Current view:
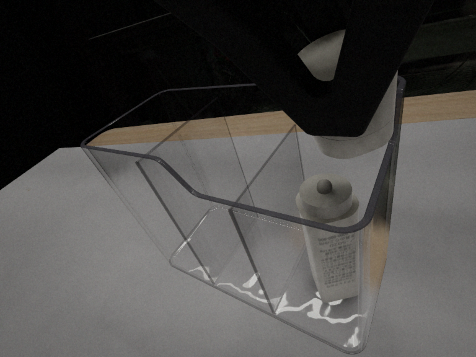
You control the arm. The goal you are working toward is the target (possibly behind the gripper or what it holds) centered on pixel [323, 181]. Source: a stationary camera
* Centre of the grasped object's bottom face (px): (349, 130)
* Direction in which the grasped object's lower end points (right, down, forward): [0.36, 0.61, 0.71]
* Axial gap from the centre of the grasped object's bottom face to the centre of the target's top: 19.1 mm
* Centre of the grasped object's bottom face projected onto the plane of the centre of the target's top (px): (350, 176)
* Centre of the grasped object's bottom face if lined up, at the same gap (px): (319, 137)
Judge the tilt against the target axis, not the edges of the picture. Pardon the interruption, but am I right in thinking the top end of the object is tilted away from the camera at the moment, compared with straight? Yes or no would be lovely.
No
